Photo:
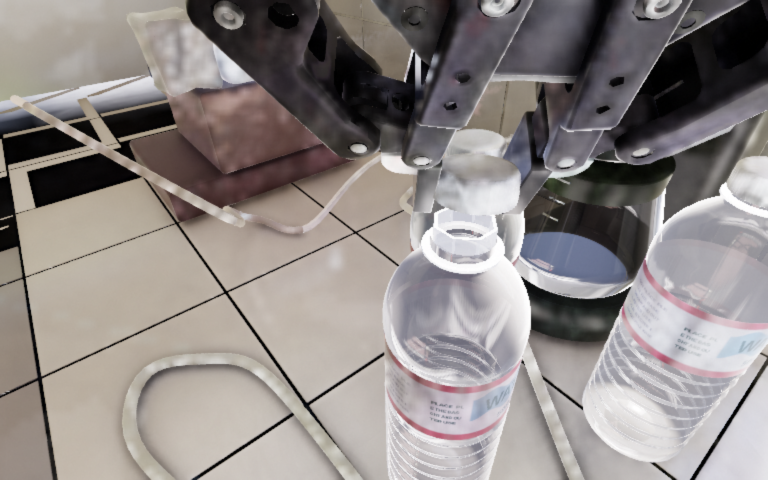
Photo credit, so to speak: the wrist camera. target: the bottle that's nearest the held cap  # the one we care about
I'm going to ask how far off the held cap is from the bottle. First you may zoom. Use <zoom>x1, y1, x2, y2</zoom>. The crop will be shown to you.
<zoom>400, 140, 560, 300</zoom>
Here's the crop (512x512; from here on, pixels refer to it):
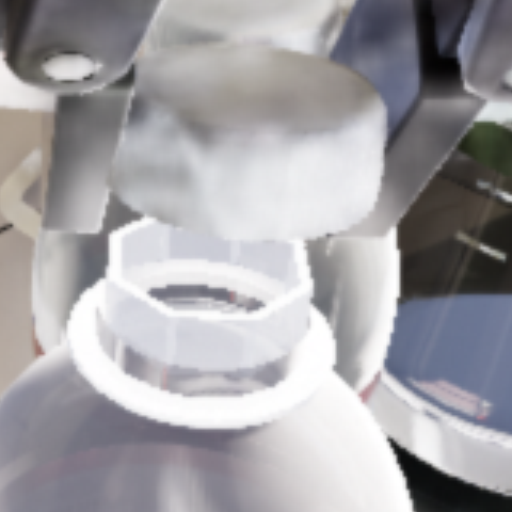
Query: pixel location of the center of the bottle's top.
(208, 260)
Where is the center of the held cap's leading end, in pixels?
(236, 181)
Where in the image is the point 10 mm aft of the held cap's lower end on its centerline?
(248, 96)
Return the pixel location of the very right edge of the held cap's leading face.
(376, 196)
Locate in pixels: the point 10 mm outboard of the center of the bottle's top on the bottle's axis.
(216, 186)
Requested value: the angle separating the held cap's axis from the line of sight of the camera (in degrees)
66°
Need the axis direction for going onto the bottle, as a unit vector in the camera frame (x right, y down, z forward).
[0.02, 0.80, 0.60]
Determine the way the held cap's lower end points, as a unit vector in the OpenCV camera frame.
[-0.02, 0.86, 0.51]
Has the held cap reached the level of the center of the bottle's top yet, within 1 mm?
No
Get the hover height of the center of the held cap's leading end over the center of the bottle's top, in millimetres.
11 mm
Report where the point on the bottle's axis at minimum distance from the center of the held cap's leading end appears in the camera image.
(217, 180)
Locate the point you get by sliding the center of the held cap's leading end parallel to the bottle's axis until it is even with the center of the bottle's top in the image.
(226, 261)
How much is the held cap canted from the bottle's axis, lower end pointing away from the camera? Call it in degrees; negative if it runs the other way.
-6
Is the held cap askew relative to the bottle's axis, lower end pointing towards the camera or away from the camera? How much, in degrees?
Towards, 6°
